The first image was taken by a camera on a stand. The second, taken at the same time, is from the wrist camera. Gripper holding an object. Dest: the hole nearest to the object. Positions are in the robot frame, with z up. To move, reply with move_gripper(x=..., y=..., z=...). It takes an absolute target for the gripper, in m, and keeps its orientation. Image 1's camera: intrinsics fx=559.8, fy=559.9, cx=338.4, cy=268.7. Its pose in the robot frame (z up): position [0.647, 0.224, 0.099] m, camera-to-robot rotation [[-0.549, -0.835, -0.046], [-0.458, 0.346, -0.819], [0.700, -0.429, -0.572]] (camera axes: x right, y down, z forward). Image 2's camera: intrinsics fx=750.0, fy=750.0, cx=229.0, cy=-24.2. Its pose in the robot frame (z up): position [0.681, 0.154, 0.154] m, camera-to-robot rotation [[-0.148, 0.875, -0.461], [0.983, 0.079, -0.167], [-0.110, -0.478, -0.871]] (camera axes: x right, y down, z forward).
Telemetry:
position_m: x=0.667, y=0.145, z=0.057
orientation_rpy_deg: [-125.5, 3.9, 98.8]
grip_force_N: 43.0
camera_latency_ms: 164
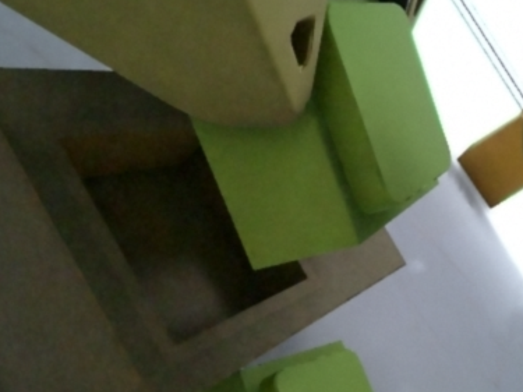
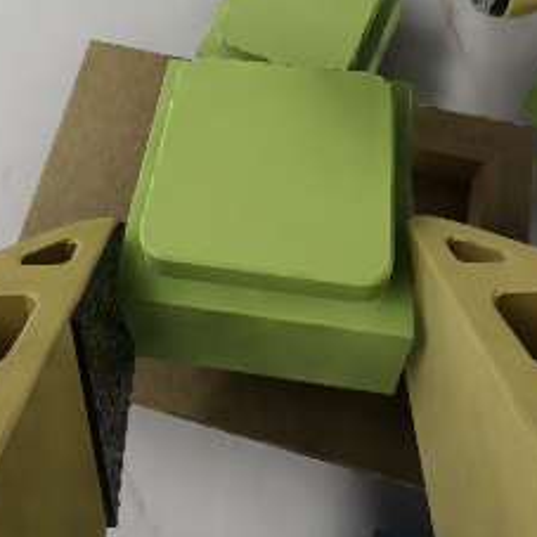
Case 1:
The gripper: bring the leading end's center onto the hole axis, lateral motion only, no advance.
move_gripper(x=0.663, y=0.157, z=0.057)

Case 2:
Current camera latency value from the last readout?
164 ms

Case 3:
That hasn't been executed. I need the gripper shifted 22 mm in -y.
move_gripper(x=0.667, y=0.123, z=0.057)
